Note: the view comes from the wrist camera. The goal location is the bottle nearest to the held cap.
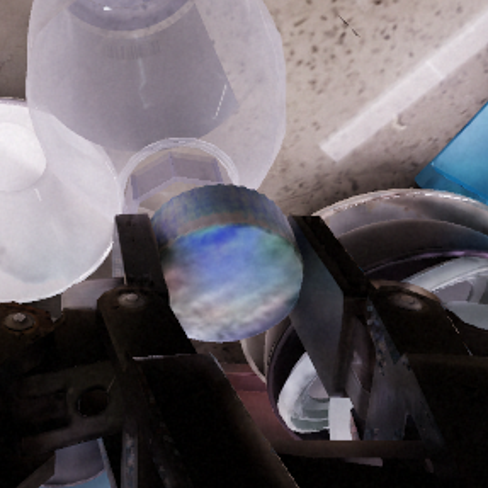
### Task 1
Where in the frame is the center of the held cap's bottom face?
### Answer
(214, 244)

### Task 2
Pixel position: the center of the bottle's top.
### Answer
(185, 227)

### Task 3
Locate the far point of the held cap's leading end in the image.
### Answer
(227, 299)

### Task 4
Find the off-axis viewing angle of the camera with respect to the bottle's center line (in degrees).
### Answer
36°

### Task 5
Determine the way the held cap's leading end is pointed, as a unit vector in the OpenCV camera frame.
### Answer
[0.01, -0.52, 0.85]

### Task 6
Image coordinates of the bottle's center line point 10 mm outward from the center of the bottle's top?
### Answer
(191, 254)

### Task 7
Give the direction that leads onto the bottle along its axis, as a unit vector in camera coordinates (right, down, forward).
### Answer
[0.01, -0.51, 0.86]

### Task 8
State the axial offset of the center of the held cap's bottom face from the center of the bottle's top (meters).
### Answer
0.0036 m

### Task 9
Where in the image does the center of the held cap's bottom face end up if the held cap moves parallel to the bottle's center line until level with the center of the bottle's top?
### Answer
(212, 235)

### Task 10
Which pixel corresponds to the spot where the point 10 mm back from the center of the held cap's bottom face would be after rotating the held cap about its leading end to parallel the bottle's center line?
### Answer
(222, 273)

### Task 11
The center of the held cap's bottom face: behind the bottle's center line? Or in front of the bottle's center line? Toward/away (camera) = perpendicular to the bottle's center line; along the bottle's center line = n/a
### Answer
behind

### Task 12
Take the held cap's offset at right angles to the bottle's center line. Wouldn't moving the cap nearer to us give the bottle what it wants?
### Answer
Yes
